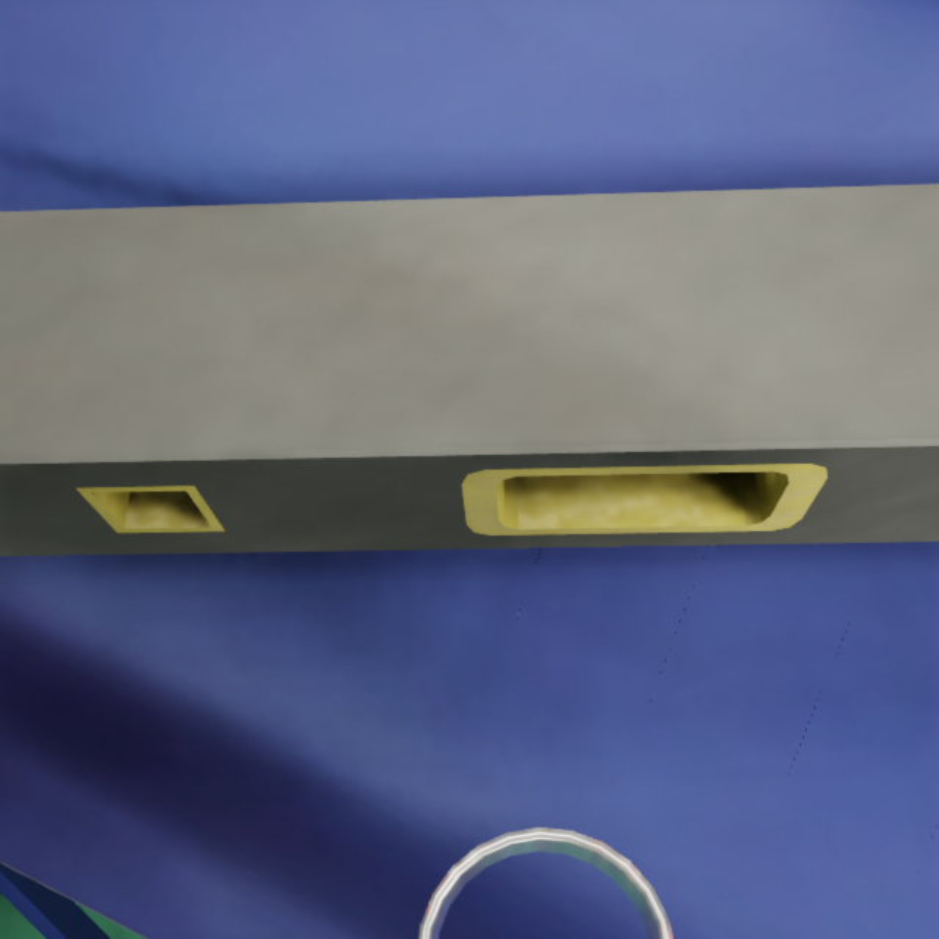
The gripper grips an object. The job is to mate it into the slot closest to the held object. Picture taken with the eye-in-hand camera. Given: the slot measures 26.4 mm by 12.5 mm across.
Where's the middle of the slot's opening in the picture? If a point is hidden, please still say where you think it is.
(637, 502)
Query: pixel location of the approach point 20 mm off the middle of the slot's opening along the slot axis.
(654, 715)
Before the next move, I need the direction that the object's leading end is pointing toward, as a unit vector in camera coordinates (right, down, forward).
[-0.02, -0.90, 0.44]
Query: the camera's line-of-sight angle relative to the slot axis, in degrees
67°
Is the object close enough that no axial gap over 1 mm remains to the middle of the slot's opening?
No
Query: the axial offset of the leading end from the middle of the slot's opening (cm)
2.99 cm
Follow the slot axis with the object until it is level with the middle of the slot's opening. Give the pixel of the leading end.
(529, 491)
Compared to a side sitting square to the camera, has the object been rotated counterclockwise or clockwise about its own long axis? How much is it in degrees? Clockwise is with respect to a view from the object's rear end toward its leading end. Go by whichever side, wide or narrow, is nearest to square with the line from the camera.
Clockwise, 2°
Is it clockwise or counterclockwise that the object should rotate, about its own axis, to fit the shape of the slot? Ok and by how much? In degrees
0°
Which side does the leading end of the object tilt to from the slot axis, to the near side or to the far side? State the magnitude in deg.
0°
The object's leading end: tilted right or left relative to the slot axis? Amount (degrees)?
Left, 1°
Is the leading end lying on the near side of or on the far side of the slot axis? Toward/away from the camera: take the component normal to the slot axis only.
Near side
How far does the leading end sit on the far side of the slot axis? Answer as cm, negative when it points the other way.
-0.37
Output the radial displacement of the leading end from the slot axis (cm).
1.07 cm
